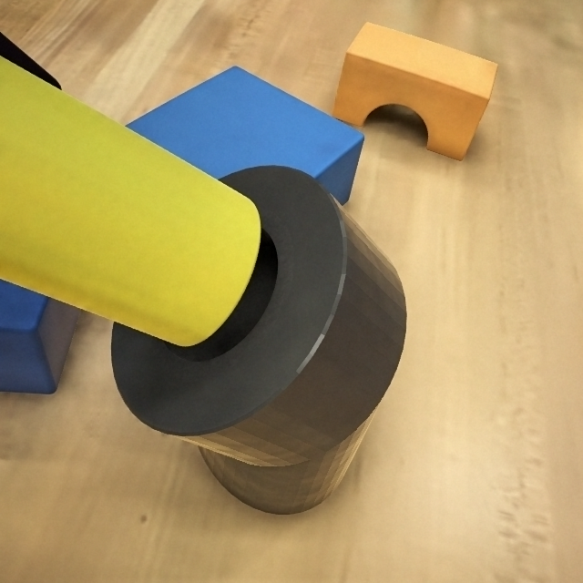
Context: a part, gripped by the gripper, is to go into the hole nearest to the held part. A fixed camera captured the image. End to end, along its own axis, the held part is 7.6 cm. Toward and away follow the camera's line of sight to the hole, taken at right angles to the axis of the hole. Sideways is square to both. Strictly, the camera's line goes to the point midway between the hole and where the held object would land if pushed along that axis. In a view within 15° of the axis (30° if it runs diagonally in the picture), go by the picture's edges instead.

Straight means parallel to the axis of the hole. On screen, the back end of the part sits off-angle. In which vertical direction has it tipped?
Down
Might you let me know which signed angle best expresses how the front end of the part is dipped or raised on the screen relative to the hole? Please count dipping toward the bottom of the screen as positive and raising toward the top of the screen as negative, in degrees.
-8°
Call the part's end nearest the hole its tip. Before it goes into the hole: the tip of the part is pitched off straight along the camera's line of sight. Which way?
Toward the lens
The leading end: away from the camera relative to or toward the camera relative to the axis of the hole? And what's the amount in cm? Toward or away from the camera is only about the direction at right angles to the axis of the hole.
0.7 cm toward
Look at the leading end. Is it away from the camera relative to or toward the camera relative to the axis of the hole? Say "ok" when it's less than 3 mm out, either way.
Toward
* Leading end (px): (211, 270)
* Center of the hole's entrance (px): (215, 288)
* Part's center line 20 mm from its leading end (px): (138, 235)
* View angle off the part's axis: 63°
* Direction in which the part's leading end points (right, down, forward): [0.73, 0.37, 0.57]
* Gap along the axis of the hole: 1.0 cm
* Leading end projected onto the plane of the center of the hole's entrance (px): (237, 288)
